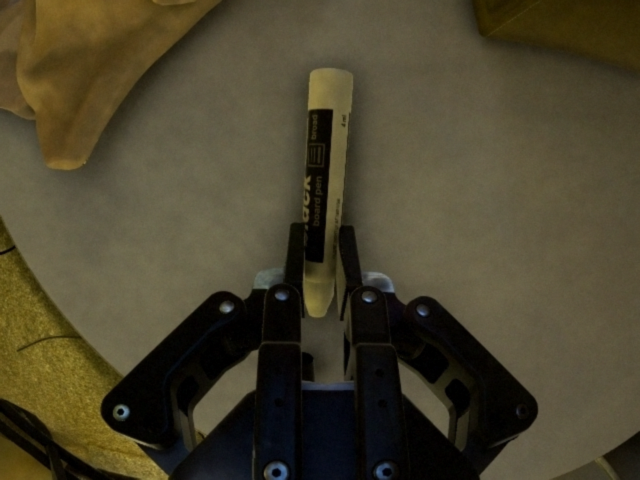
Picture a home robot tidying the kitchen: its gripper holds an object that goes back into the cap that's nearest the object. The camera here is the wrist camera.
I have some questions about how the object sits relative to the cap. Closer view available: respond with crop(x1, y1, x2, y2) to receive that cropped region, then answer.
crop(210, 190, 440, 420)
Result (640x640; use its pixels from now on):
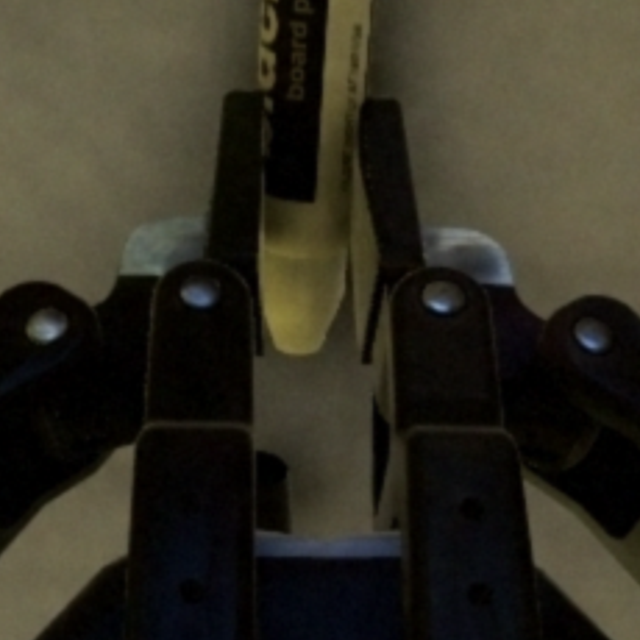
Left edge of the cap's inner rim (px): (210, 470)
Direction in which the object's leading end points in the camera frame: [-0.06, 0.97, 0.24]
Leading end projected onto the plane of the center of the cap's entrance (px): (293, 480)
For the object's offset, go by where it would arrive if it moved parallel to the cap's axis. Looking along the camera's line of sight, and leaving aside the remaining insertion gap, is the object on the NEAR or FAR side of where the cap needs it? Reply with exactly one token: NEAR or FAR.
NEAR
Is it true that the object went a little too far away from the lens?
No
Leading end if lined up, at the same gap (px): (249, 336)
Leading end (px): (297, 344)
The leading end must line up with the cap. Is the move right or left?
Left
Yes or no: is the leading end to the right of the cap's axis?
Yes
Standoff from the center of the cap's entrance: 29 mm
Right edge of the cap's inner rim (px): (288, 472)
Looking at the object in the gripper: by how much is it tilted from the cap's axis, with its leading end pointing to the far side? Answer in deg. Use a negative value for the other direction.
2
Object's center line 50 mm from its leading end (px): (315, 54)
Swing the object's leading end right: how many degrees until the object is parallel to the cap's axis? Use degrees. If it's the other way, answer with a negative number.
2
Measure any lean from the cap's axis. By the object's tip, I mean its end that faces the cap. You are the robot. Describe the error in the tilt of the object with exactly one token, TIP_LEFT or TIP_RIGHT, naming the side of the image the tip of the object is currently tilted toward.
TIP_LEFT
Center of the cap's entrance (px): (249, 471)
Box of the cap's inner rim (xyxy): [211, 451, 287, 492]
